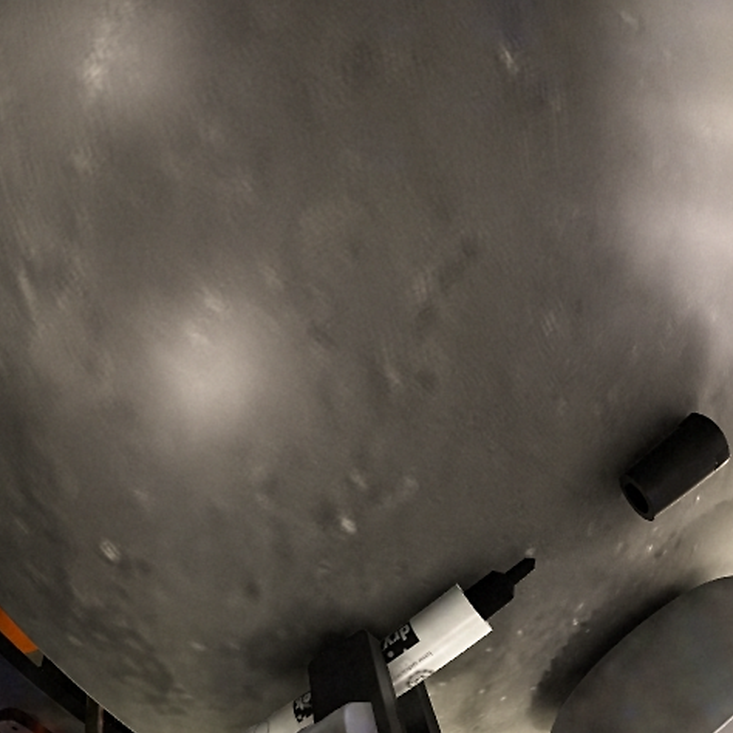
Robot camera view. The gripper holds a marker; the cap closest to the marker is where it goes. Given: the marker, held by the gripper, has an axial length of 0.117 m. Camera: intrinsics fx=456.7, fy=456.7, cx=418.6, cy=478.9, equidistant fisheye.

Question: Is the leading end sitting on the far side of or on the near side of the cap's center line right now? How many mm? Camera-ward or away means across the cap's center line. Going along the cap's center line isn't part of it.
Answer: 1.8 mm to the near side
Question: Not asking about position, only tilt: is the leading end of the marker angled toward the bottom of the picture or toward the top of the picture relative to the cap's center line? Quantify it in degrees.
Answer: 5° up
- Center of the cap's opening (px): (636, 497)
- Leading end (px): (535, 558)
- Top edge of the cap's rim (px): (625, 482)
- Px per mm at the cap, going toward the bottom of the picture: 3.5
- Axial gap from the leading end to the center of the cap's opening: 34.2 mm
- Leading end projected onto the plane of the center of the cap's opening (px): (632, 488)
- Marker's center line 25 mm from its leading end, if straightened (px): (458, 609)
